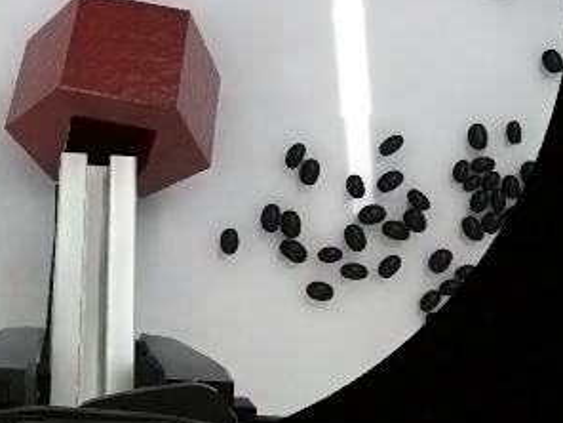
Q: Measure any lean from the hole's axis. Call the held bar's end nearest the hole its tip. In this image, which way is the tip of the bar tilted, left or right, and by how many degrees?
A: Left, 7.9 degrees
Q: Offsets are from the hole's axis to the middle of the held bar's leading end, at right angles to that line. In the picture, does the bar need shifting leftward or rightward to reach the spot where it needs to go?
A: It needs shifting rightward.
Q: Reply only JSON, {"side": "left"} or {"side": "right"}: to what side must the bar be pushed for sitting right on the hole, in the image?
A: {"side": "right"}
